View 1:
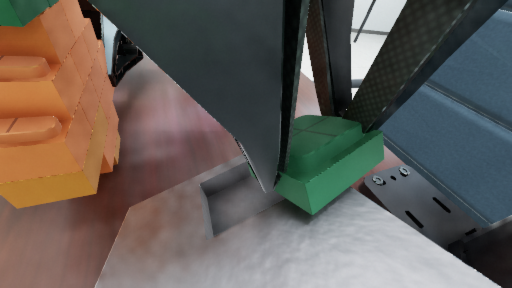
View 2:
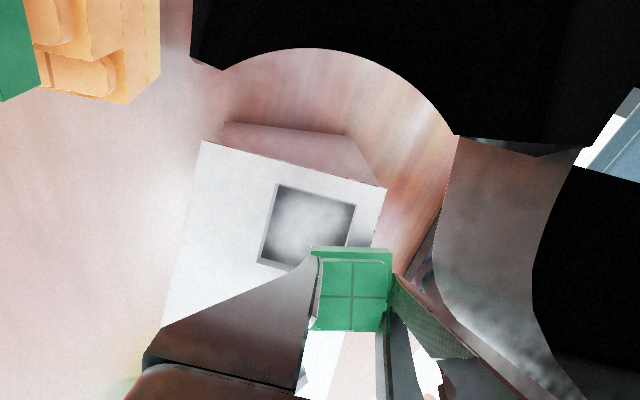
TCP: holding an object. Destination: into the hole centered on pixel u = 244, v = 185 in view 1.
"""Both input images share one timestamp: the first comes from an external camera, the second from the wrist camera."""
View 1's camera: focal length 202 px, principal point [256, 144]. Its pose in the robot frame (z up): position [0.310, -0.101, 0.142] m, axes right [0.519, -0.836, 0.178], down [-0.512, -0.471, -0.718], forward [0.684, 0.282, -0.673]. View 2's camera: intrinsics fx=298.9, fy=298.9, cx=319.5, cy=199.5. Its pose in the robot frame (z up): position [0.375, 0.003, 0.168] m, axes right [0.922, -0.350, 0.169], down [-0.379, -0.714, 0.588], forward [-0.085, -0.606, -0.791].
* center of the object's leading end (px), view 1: [311, 168]
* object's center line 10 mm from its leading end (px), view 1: [305, 141]
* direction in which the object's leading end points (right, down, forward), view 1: [0.28, 0.89, 0.35]
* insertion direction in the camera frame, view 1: [0.32, 0.86, 0.40]
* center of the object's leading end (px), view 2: [347, 283]
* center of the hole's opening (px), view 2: [305, 234]
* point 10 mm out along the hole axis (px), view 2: [303, 239]
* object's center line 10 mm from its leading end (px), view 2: [350, 292]
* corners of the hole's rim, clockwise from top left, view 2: [275, 182], [357, 204], [335, 285], [255, 262]
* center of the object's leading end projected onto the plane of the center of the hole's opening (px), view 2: [347, 280]
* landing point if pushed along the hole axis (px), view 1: [313, 176]
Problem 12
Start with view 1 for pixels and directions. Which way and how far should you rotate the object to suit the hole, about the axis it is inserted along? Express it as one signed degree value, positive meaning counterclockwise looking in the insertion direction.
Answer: -13.1°
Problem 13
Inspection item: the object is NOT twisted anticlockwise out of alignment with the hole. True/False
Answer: False
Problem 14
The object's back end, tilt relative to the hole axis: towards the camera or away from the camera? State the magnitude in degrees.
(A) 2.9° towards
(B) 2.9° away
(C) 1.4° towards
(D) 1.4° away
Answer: B
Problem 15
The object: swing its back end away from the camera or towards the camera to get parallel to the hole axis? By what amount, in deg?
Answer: towards, 2.9°
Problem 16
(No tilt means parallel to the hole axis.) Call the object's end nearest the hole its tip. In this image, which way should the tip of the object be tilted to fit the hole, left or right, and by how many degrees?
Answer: Right, 2.9 degrees
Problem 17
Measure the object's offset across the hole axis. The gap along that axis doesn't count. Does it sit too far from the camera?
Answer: No.
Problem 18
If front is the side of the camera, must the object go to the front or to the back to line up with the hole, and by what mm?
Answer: To the back, 9.4 mm.
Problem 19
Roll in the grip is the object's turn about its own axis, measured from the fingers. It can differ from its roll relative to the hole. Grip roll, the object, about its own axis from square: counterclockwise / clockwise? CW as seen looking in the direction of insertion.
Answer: counterclockwise
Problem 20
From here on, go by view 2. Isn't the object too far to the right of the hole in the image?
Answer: Yes
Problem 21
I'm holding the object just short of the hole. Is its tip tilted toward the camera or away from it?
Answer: Away from the camera.
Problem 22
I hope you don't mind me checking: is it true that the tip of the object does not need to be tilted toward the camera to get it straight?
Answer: No
